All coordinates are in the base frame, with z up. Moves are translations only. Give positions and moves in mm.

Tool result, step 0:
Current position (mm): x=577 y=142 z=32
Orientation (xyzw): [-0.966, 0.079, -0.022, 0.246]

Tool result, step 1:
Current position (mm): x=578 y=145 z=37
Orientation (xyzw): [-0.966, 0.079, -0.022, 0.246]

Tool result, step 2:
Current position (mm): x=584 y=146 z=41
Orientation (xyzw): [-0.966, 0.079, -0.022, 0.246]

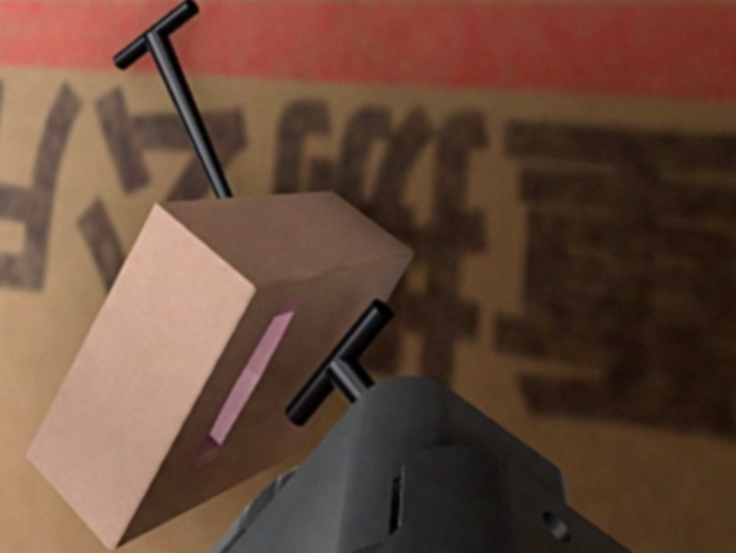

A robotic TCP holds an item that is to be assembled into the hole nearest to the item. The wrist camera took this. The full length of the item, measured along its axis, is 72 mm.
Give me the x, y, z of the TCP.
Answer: x=584 y=146 z=41
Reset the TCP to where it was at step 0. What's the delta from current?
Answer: x=-7 y=-4 z=-9
